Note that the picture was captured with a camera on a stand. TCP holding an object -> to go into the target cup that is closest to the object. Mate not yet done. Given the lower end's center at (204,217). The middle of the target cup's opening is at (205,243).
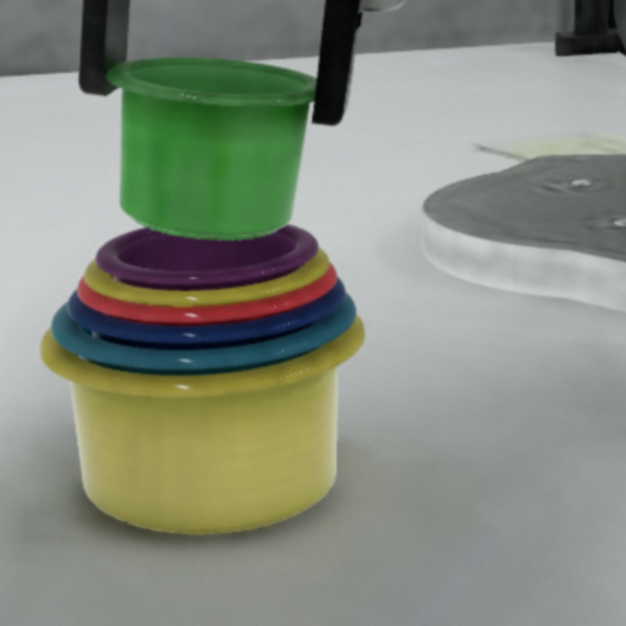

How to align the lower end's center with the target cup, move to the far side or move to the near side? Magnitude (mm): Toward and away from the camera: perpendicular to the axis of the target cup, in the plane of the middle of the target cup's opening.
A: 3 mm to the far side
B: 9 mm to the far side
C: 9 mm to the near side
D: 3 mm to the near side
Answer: B
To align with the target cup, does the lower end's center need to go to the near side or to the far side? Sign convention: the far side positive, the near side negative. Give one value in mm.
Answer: 9
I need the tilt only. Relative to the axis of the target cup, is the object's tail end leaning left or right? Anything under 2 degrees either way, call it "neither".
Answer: right
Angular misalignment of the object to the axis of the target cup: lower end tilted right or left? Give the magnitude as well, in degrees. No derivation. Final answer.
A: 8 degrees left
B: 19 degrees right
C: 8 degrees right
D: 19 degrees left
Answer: A
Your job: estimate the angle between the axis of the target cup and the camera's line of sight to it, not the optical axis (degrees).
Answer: 75 degrees
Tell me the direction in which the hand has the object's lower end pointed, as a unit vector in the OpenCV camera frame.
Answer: [-0.06, 0.93, 0.36]
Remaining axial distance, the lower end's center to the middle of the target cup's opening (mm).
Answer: 9 mm
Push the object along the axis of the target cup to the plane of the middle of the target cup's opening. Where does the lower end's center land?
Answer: (206,252)
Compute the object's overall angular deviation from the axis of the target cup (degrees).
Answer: 8 degrees
